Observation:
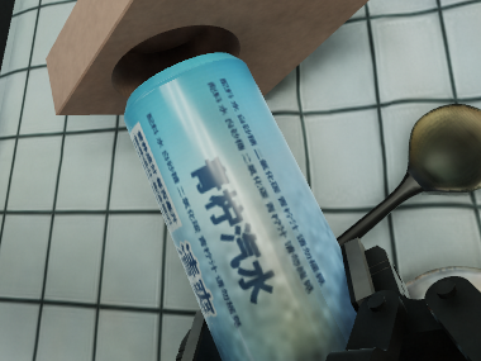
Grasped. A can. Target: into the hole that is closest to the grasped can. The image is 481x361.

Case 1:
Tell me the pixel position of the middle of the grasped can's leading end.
(181, 82)
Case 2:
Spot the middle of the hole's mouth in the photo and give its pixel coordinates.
(177, 66)
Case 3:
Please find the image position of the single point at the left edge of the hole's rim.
(113, 87)
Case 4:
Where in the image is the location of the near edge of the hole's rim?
(166, 31)
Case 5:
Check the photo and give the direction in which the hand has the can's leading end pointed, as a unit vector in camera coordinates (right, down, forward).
[-0.42, -0.85, 0.32]
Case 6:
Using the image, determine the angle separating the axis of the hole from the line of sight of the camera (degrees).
60°
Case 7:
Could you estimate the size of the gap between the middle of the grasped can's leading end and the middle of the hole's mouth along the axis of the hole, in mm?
7.9 mm
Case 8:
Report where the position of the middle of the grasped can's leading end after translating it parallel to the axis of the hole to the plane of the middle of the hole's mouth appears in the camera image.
(176, 66)
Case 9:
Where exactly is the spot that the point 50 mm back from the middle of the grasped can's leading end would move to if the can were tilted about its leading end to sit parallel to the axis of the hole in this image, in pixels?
(220, 201)
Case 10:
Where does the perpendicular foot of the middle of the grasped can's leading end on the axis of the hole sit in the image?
(183, 82)
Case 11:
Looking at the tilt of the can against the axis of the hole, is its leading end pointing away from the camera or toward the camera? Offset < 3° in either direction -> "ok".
Toward
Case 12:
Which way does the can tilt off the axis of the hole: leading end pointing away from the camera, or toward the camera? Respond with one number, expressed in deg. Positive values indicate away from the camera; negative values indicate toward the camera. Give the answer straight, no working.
-10
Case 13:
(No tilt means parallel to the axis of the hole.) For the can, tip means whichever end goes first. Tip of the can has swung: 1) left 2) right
1
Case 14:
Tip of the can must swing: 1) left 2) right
2
